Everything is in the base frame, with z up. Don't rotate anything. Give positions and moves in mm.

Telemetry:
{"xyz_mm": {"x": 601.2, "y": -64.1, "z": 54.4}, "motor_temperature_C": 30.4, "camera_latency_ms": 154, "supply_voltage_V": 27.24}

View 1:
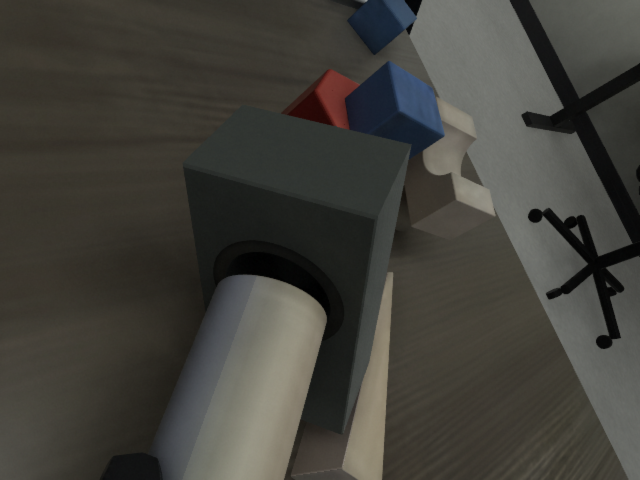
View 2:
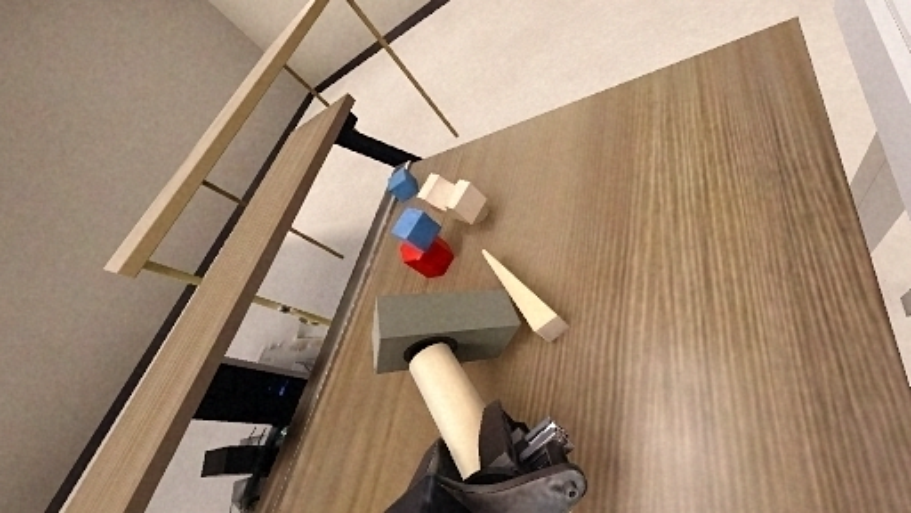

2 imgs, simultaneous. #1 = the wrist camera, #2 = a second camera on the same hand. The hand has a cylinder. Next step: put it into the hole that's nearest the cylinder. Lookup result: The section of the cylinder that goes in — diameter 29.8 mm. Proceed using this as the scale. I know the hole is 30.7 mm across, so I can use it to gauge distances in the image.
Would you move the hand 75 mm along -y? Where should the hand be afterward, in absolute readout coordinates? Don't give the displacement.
{"x": 601.2, "y": -139.1, "z": 54.4}
